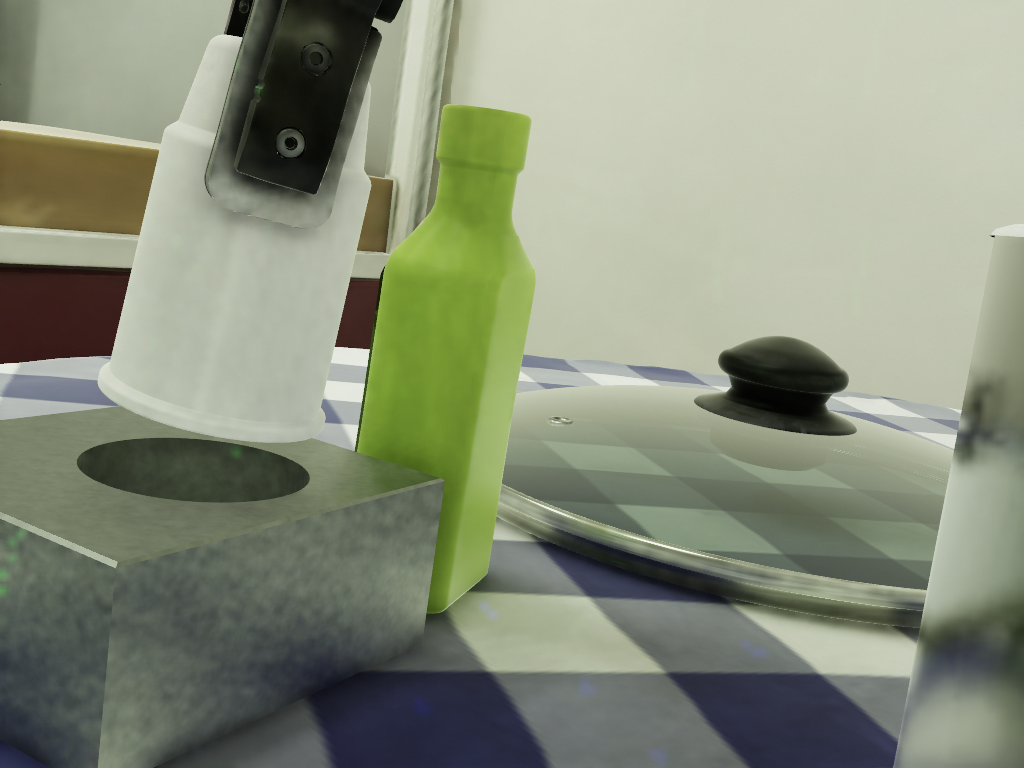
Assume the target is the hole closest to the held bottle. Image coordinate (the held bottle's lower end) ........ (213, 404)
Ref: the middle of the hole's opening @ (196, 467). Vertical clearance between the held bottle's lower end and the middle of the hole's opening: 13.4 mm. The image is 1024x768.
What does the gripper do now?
Tilt the held bottle's rear end 7° left and 3° to the far side, pivoting on its bottom. Move the held bottle 0.0020 m left. Then slide it straight in.
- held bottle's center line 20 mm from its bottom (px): (235, 307)
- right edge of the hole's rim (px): (309, 476)
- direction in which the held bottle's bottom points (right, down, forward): [-0.27, 0.95, 0.19]
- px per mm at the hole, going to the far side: 1.4
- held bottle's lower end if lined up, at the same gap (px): (202, 402)
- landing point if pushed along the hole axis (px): (206, 468)
